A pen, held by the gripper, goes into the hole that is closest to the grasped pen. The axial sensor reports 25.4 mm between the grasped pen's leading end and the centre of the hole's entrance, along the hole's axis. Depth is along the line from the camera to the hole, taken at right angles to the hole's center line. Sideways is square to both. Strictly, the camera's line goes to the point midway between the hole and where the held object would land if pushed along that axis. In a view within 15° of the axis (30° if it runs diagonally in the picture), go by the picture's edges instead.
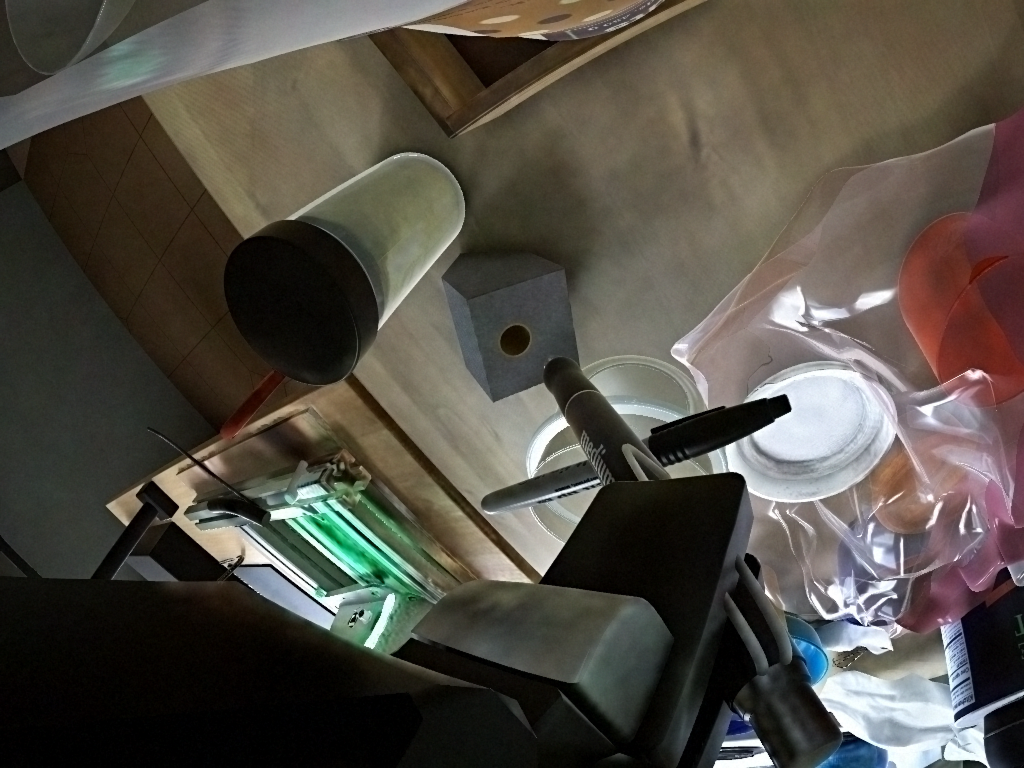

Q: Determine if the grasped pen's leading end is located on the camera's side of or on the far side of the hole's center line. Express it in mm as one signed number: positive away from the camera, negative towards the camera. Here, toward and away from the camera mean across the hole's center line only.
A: +1
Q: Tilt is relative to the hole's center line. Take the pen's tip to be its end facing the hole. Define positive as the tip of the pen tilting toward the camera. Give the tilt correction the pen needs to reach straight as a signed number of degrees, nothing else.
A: 18
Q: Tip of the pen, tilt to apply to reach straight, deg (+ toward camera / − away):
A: 18°
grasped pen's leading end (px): [550, 359]
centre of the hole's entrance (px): [515, 340]
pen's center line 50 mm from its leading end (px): [585, 408]
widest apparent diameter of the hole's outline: 32 px
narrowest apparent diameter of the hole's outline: 28 px
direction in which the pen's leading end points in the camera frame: [-0.10, -0.29, 0.95]
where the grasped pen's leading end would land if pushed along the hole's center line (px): [521, 335]
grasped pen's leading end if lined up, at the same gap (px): [543, 365]
